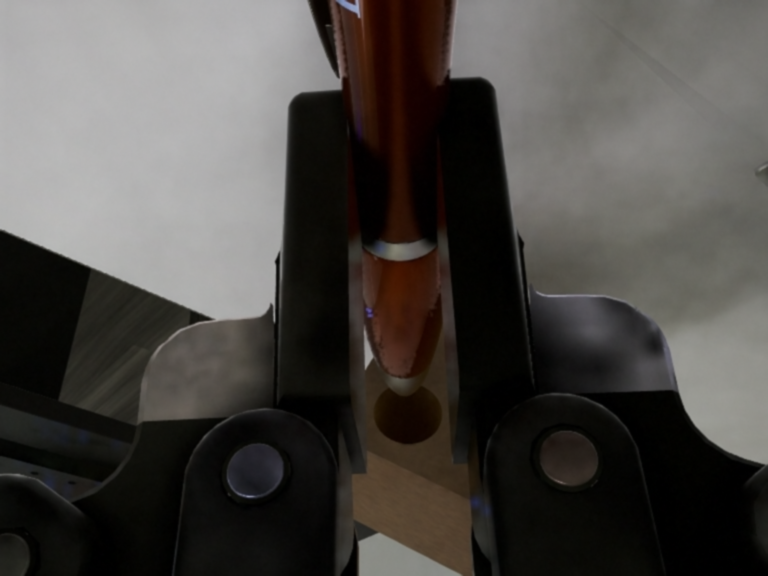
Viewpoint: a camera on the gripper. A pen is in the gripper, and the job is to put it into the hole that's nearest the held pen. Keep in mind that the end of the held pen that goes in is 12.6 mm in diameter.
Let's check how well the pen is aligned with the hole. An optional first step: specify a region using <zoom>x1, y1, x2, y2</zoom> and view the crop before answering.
<zoom>220, 210, 570, 560</zoom>
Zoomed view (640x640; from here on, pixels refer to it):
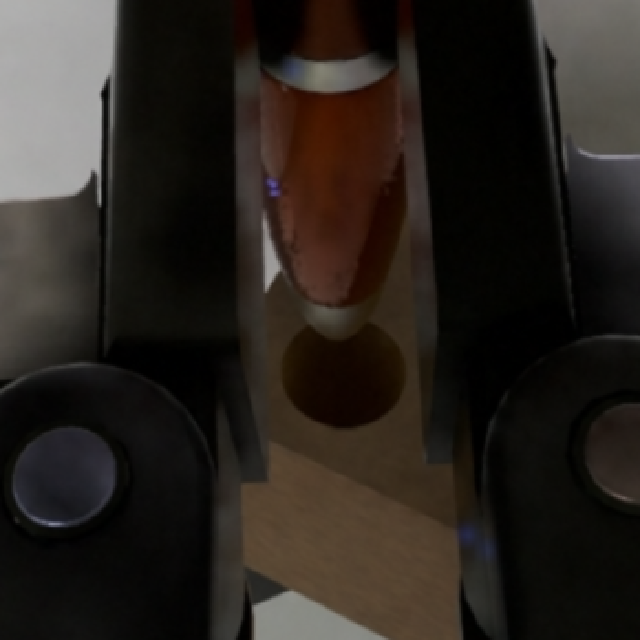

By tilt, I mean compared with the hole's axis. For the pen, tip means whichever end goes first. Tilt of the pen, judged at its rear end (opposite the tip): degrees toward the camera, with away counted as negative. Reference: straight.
7°

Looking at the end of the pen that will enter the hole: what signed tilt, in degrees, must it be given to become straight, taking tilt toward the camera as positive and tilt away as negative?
7°

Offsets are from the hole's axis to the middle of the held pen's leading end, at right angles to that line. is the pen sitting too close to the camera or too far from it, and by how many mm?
too close to the camera, 3.9 mm

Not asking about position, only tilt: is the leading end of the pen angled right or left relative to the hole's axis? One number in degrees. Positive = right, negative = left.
+1

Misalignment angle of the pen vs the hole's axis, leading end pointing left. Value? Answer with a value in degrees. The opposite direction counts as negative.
-1

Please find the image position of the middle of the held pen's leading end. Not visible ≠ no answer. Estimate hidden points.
(337, 324)

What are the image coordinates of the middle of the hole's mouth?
(343, 370)

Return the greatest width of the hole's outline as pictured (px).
126 px

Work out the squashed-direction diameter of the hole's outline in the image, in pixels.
110 px

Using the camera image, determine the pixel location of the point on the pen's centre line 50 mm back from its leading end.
(326, 46)

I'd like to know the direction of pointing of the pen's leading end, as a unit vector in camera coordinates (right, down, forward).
[0.04, 0.51, 0.86]

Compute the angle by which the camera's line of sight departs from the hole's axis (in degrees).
28 degrees

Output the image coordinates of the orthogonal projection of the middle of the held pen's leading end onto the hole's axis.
(344, 291)

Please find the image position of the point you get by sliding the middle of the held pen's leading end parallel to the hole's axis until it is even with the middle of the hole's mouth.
(336, 402)
